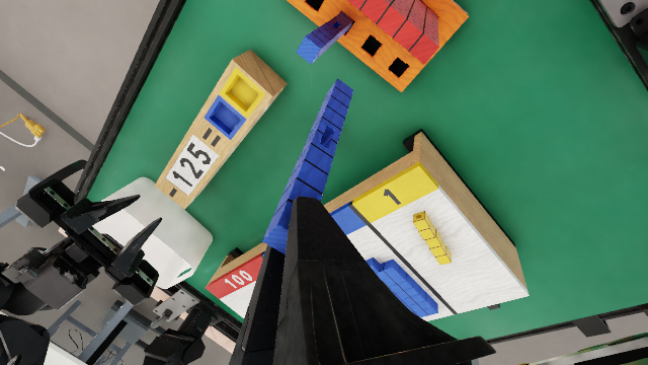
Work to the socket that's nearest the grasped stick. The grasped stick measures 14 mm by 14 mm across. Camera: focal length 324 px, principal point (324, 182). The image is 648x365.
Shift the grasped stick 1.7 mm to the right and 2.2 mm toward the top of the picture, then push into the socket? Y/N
No. Tilt the grasped stick's rear end 4.3° to the left and 4.3° toward the top of the picture, pivoting on its leading end. Then make that move, and push it straight in.
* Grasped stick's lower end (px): (340, 91)
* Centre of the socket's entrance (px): (371, 45)
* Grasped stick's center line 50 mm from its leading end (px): (327, 126)
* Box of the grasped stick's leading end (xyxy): [327, 78, 354, 104]
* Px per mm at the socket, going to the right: 1.0
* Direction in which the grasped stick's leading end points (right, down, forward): [0.19, -0.63, 0.75]
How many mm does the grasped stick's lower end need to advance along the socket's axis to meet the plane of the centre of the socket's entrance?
Can't tell exactly when looking along the axis: probably 101 to 138 mm. A side view would help.
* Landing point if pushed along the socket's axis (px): (369, 47)
